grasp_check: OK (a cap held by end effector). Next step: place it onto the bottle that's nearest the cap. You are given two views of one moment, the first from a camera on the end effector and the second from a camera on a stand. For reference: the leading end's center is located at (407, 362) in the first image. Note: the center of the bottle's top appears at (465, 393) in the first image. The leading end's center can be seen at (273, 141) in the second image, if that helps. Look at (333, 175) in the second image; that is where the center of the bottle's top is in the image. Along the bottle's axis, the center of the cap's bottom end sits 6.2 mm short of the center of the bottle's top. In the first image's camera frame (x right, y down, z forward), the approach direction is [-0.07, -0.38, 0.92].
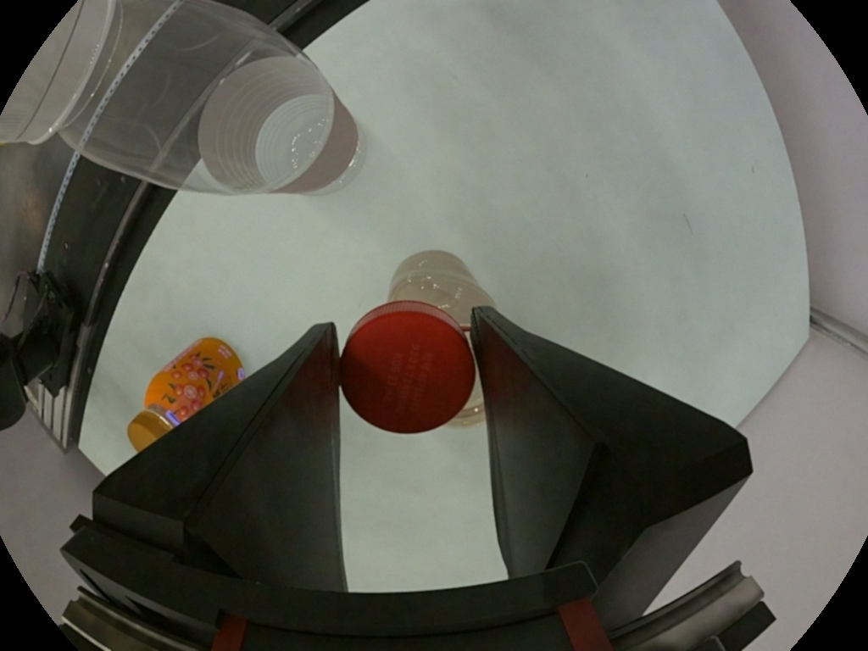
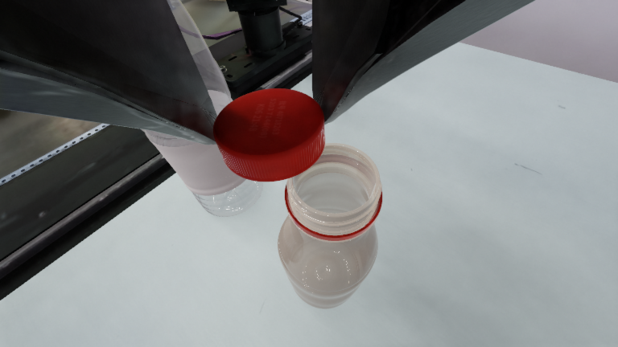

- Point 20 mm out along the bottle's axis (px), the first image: (475, 429)
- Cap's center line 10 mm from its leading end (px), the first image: (407, 377)
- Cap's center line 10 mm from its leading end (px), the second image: (269, 121)
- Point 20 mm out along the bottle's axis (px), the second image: (336, 138)
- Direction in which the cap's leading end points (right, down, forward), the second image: [0.05, 0.64, 0.77]
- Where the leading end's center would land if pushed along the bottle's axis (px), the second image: (276, 152)
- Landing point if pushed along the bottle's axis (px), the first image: (407, 353)
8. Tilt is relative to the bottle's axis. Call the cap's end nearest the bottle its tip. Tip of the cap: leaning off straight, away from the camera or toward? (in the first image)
Away
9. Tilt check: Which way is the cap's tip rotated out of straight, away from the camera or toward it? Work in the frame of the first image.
The tip is rotated 4° away from the camera.
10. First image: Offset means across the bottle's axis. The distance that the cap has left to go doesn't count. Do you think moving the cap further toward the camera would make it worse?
Yes
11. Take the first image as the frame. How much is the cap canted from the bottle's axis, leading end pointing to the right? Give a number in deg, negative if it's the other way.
-1
